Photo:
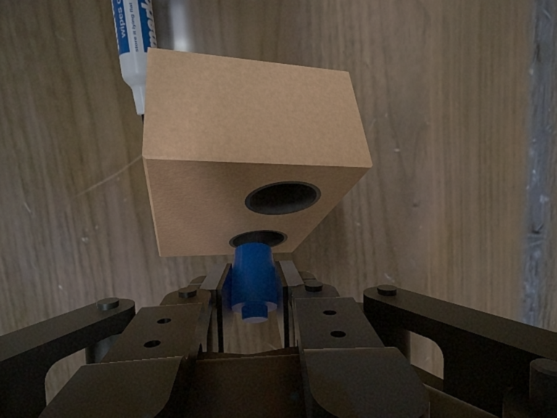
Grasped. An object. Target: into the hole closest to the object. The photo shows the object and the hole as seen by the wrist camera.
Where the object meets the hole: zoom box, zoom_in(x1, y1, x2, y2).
zoom_in(180, 220, 320, 360)
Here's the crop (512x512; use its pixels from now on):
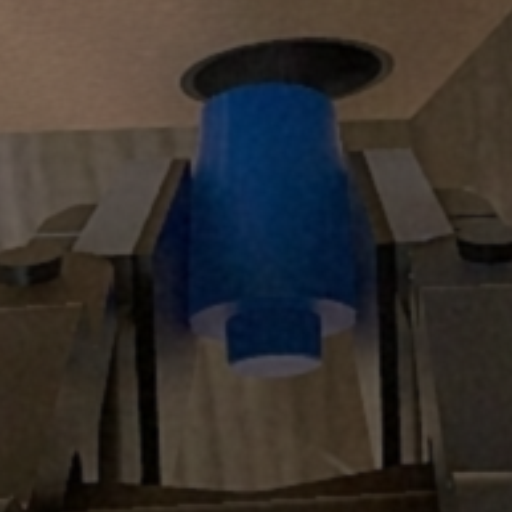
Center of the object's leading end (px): x=268, y=111
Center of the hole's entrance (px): x=287, y=76
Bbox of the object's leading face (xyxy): [199, 81, 336, 138]
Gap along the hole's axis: 2.7 mm
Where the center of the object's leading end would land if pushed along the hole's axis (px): x=266, y=88

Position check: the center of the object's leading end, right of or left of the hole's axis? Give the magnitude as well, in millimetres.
Left, 2.5 mm

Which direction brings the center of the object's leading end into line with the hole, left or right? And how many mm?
Right, 2.5 mm

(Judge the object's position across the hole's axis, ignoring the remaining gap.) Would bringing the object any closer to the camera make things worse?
No

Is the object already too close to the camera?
No

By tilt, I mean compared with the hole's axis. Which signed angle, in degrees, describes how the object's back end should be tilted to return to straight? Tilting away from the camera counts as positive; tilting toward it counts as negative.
+7°

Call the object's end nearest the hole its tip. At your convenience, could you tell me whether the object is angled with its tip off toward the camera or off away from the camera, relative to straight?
Away

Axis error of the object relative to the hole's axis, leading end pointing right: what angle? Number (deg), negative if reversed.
3

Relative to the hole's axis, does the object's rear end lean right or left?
Left
